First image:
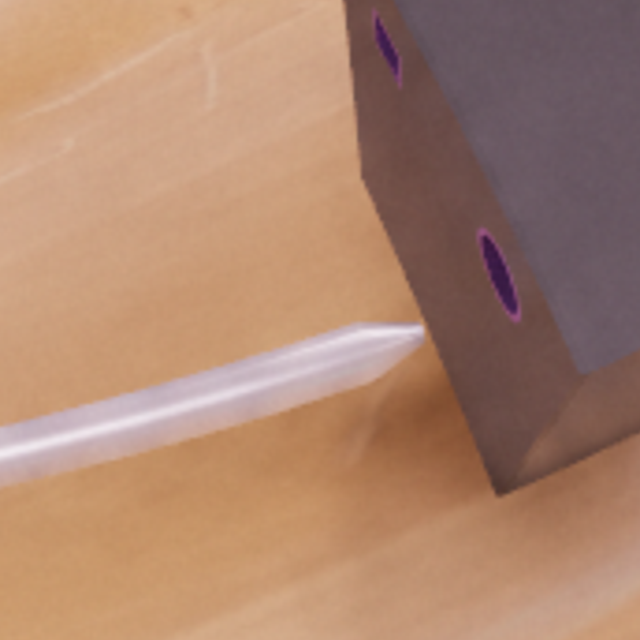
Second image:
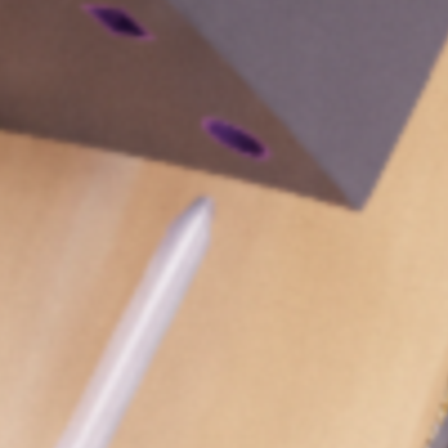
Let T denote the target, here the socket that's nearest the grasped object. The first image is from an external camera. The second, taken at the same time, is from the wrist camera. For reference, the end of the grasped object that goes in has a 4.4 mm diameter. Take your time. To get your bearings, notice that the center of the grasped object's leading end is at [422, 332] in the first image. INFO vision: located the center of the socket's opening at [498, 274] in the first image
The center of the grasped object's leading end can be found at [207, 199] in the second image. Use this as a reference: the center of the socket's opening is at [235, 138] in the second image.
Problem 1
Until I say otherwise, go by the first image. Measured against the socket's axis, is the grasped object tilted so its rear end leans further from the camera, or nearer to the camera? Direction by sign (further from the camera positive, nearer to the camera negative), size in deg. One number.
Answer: -2
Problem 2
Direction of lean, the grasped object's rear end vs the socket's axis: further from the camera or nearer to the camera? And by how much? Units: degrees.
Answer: Nearer, 2°
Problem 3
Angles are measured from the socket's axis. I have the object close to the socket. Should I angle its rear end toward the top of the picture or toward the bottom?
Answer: Bottom
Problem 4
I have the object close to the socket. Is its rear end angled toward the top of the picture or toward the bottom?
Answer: Top
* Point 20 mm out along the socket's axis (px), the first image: [242, 380]
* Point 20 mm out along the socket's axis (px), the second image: [149, 306]
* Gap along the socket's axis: 6.7 mm
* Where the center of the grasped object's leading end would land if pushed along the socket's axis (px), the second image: [235, 144]
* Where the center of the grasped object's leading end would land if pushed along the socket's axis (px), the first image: [505, 296]
